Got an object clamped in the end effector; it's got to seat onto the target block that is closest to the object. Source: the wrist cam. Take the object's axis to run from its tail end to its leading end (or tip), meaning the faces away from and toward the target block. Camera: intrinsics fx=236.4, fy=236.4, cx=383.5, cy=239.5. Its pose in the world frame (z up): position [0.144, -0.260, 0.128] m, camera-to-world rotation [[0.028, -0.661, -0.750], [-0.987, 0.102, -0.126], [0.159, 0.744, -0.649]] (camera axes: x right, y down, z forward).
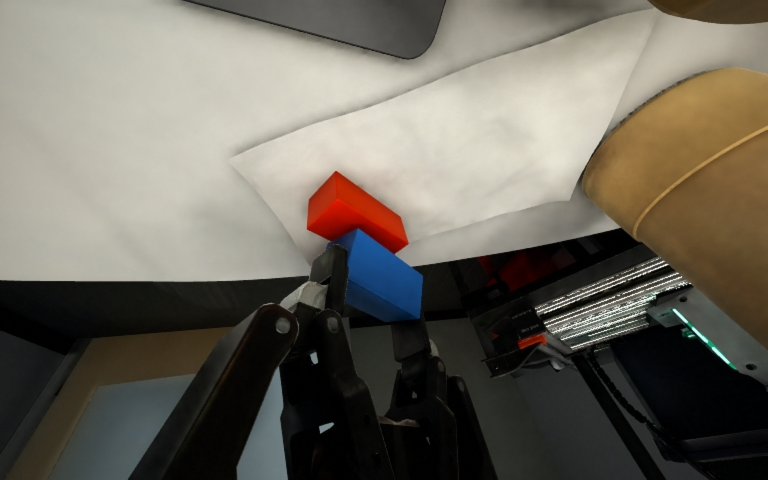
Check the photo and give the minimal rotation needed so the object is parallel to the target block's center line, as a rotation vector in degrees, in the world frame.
[18, 7, 0]
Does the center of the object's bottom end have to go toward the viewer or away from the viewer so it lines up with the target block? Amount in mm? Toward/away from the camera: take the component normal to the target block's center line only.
toward, 14 mm
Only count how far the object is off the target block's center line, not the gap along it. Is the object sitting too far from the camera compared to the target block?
Yes
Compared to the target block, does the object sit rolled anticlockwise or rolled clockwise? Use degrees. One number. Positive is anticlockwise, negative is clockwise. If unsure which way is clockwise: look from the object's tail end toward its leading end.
0
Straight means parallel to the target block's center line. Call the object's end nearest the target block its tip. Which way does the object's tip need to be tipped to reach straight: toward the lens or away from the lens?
Away from the lens, by 5°.
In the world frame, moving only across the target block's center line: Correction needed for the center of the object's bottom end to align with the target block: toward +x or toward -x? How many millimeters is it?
+x, 13 mm
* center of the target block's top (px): [362, 237]
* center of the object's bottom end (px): [377, 259]
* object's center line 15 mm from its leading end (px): [373, 281]
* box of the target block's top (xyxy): [305, 198, 410, 265]
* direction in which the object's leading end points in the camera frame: [0.16, -0.81, 0.57]
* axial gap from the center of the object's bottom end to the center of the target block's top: 8 mm
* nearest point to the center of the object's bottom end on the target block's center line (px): [363, 248]
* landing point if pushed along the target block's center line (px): [376, 249]
